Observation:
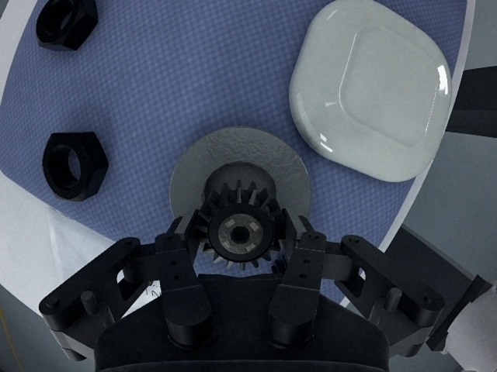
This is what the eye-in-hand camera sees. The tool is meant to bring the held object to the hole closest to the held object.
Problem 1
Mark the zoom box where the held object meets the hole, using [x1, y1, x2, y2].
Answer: [140, 140, 320, 320]
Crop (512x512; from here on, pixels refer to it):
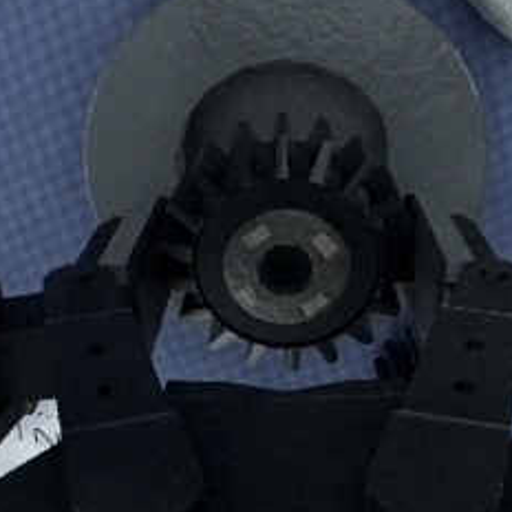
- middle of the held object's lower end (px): (287, 225)
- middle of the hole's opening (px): (285, 170)
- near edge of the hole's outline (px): (288, 59)
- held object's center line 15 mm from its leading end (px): (286, 254)
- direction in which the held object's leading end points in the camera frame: [-0.03, -0.25, 0.97]
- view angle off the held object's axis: 22°
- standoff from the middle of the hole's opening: 18 mm
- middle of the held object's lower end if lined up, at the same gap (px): (284, 194)
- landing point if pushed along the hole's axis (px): (287, 198)
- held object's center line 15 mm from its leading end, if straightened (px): (286, 253)

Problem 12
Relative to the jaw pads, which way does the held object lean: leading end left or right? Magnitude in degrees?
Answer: 0°

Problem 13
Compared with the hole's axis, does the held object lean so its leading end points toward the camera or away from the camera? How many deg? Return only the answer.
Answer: 1° toward

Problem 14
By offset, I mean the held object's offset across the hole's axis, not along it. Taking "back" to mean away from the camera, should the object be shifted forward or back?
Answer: forward
